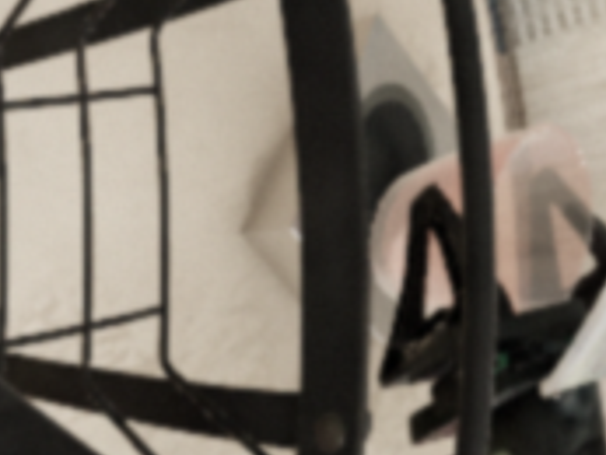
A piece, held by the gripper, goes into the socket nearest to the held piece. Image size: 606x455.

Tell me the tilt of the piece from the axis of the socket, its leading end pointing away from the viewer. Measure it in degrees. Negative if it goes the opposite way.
12
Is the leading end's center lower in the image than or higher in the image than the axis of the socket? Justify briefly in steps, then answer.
Leading end at [411, 234], socket at [391, 173]
Gap along the axis ≈ 16.1 mm
Pushed straight in, it lands at [386, 237]
Its miss has a component of 63.6 px toward the bottom of the picture
Scale that way ≈ 2.05 px/mm
Offset = 63.6 / 2.05 = 31.0 mm
So: Lower
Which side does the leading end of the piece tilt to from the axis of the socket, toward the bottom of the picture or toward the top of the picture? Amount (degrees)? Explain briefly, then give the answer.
Leading end at [411, 234]
10 mm back along its center line: [424, 234]
If it were straight, that would be at [426, 232]
The difference has a component of 1.1 px toward the bottom of the picture
At about 2.14 px/mm, that's 1.1 / 2.14 = 0.5 mm
Its rear end leans asin(0.5 / 10) = 3° that way, so its leading end points toward the top of the picture
So: 3° up
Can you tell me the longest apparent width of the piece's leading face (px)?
130
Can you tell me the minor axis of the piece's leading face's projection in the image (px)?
79
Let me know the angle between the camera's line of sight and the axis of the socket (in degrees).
54
